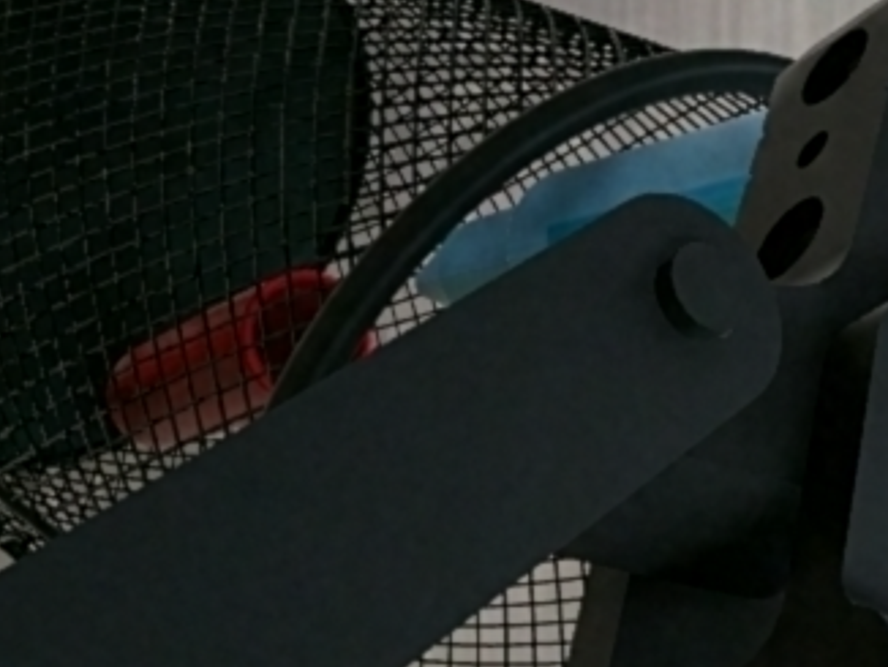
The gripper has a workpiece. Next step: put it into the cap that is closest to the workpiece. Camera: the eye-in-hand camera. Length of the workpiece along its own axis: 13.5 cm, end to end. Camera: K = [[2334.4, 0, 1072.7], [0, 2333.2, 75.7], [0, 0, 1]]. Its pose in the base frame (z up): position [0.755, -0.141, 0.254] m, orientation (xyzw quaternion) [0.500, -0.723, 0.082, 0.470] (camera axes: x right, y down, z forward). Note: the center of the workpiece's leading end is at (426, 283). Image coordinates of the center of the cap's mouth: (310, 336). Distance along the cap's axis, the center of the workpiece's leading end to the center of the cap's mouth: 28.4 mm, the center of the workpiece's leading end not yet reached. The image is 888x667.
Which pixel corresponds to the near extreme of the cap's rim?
(257, 357)
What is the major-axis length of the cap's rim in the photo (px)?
118 px
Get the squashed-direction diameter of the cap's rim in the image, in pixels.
109 px
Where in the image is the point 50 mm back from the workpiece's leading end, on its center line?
(654, 230)
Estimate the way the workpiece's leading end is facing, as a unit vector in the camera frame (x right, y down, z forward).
[-0.64, 0.17, 0.75]
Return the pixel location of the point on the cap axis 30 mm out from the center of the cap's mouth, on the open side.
(434, 288)
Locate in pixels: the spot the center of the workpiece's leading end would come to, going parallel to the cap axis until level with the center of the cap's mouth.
(309, 330)
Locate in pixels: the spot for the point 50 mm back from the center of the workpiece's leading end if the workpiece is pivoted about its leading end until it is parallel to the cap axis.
(683, 182)
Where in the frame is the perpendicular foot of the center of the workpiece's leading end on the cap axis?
(427, 290)
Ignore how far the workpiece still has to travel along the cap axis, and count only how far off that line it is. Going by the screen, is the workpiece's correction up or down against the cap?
The correction is down on the screen.
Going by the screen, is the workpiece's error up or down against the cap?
The error is up on the screen.
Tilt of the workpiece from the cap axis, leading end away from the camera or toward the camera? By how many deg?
Away, 6°
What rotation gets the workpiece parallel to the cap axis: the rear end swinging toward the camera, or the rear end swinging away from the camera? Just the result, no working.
Away
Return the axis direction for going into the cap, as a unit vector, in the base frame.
[-0.57, 0.16, -0.80]
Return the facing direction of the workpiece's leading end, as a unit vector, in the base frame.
[-0.54, 0.05, -0.84]
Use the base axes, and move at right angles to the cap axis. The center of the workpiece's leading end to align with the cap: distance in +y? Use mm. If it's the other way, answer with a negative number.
0.3
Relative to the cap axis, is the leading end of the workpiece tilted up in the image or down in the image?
Up
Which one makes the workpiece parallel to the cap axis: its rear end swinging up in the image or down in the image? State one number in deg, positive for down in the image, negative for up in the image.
-4
